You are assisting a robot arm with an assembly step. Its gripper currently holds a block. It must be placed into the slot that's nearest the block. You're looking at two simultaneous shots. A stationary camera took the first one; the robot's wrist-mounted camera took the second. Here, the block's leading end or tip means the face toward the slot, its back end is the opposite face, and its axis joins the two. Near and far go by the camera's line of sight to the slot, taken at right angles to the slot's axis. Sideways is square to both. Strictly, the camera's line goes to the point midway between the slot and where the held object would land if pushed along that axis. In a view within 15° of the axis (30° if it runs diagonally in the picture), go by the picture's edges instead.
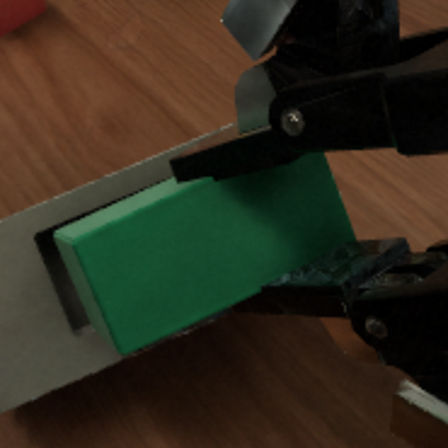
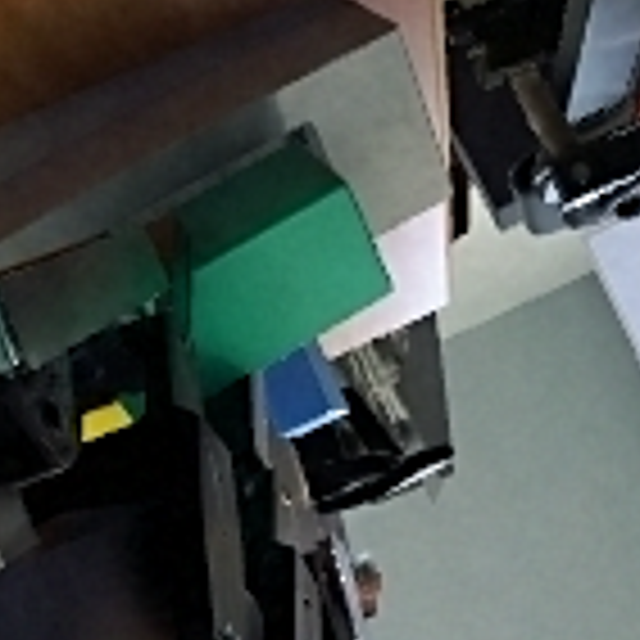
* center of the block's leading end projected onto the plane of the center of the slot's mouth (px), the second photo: (200, 248)
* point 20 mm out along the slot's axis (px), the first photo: (182, 243)
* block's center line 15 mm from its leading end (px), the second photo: (224, 284)
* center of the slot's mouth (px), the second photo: (214, 238)
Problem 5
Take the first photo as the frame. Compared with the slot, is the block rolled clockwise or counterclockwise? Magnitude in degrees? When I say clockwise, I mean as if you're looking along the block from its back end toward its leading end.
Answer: 2° counterclockwise
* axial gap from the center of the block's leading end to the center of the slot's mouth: 3.5 mm
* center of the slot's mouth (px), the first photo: (159, 242)
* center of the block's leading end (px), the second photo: (204, 256)
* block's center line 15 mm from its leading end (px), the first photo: (196, 238)
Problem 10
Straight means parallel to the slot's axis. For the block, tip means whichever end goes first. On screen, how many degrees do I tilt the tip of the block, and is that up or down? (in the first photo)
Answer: 4°, down
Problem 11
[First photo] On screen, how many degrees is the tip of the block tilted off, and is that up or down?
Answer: 4°, up
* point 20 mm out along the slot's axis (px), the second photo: (244, 280)
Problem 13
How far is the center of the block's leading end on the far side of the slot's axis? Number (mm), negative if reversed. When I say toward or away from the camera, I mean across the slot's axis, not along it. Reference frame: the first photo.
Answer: 3.3
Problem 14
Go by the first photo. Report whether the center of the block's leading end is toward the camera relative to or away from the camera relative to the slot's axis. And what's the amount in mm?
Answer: 3.3 mm away
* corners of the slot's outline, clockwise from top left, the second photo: (62, 254), (312, 119), (354, 224), (122, 352)
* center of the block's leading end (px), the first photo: (176, 234)
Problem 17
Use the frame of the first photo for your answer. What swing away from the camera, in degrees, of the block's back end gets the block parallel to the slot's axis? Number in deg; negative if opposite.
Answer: -2
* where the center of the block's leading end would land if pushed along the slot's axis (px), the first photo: (172, 234)
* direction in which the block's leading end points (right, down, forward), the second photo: [-0.26, -0.47, 0.85]
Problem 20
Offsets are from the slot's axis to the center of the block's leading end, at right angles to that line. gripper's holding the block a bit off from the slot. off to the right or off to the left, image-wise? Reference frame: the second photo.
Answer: to the left
